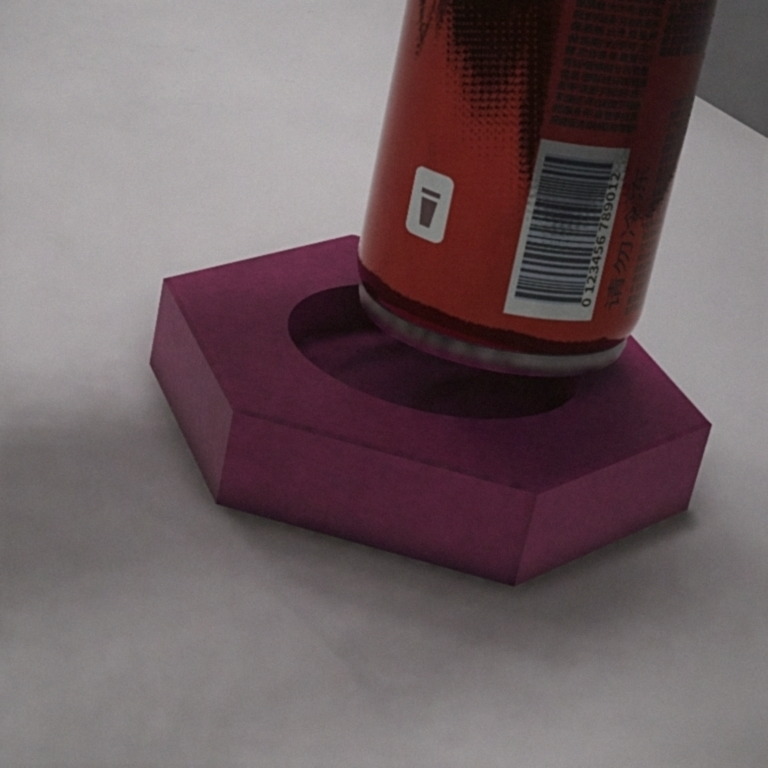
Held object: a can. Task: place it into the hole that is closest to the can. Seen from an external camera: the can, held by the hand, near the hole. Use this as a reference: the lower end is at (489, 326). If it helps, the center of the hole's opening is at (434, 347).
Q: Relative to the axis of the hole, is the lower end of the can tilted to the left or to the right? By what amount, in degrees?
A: Right, 1°

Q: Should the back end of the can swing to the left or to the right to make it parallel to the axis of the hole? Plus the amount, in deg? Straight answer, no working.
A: Right, 1°

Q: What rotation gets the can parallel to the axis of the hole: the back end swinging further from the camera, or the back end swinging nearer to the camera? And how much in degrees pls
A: Nearer, 4°

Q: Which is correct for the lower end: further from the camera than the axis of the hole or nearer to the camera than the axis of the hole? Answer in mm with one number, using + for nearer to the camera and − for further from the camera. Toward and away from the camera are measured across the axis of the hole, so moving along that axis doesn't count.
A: -7.2

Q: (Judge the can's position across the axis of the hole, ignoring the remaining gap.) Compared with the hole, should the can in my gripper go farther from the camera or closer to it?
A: It should go closer to the camera.

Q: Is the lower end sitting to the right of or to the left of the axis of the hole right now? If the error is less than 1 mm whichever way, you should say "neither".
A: Right

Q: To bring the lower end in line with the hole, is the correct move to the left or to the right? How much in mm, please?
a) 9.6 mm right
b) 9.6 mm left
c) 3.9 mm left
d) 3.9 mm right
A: b

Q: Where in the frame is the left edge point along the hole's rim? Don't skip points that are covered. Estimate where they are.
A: (289, 314)

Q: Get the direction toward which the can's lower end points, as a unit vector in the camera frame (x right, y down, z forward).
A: [-0.18, 0.92, 0.35]

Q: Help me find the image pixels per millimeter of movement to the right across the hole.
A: 5.1

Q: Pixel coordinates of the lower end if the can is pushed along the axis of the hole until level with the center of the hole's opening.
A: (485, 344)
